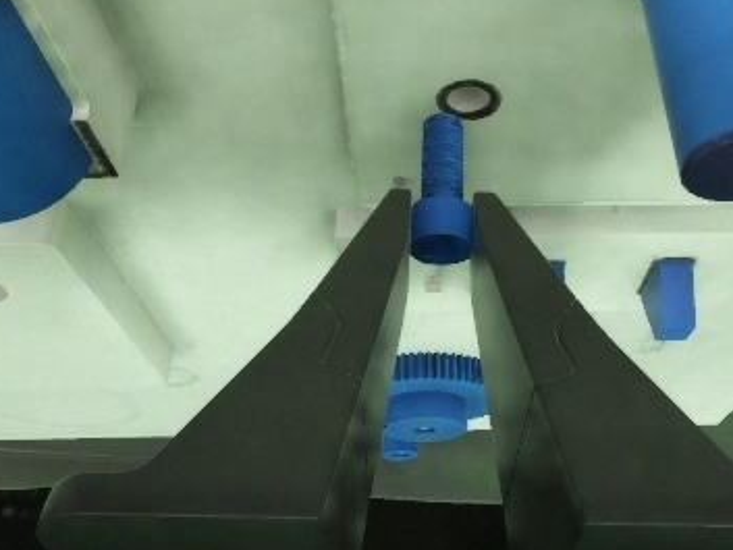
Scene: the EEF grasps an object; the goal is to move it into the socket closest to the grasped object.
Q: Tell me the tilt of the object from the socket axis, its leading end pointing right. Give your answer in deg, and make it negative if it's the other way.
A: 2.0
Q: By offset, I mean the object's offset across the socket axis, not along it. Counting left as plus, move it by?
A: -5.2 mm
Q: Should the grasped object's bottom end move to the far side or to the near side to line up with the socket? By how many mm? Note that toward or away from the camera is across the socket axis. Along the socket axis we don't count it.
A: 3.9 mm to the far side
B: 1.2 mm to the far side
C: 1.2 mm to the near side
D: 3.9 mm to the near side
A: D
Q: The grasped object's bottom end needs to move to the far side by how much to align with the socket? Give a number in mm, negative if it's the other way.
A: -3.9
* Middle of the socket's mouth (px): (468, 100)
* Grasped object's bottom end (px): (443, 125)
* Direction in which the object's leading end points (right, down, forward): [0.01, -0.84, 0.55]
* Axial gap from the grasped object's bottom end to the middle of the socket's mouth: 2.7 mm
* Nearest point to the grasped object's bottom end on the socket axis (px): (469, 112)
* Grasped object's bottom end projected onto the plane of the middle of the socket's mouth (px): (442, 114)
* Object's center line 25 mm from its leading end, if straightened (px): (446, 236)
